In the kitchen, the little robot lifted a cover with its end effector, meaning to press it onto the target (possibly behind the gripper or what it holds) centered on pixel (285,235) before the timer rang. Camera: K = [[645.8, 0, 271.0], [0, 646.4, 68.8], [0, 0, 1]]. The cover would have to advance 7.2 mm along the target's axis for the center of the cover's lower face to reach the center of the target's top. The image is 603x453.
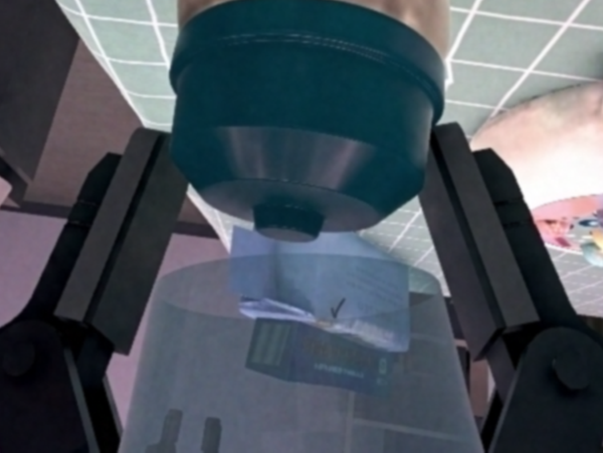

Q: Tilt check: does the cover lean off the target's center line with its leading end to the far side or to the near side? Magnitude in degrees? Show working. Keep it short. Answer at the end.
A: If it were straight, the cover would be seen about 82° from end-on
It's seen about 78° from end-on
Its tail end leans 82 - 78 = 4° to the near side, so its leading end points to the far side
So: 4° to the far side

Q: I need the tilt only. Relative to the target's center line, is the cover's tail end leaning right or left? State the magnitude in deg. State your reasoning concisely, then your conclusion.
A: Leading end at (296, 293)
20 mm back along its center line: (298, 428)
If it were straight, that would be at (279, 426)
The difference has a component of 19.5 px right
At about 6.54 px/mm, that's 19.5 / 6.54 = 3.0 mm
Its tail end leans asin(3.0 / 20) = 9° that way, so its leading end points left
So: 9° right

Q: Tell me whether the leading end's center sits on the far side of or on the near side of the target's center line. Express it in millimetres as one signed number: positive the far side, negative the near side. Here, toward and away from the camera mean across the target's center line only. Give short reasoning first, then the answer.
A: Leading end at (296, 293), target at (285, 235)
Gap along the axis ≈ 7.2 mm
Pushed straight on, it lands at (301, 250)
Its miss has a component of 12.0 px to the far side
Scale that way ≈ 1.28 px/mm
Offset = 12.0 / 1.28 = 9.4 mm
So: 9.4

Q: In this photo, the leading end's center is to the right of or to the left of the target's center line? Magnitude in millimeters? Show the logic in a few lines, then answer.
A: Leading end at (296, 293), target at (285, 235)
Gap along the axis ≈ 7.2 mm
Pushed straight on, it lands at (301, 250)
Its miss has a component of 18.4 px right
Scale that way ≈ 5.99 px/mm
Offset = 18.4 / 5.99 = 3.1 mm
So: 3.1 mm right

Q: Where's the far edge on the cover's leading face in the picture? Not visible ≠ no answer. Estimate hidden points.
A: (292, 320)

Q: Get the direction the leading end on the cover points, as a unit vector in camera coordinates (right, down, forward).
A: [0.00, -0.85, 0.52]

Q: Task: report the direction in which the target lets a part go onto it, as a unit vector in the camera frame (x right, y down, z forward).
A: [0.15, -0.88, 0.45]
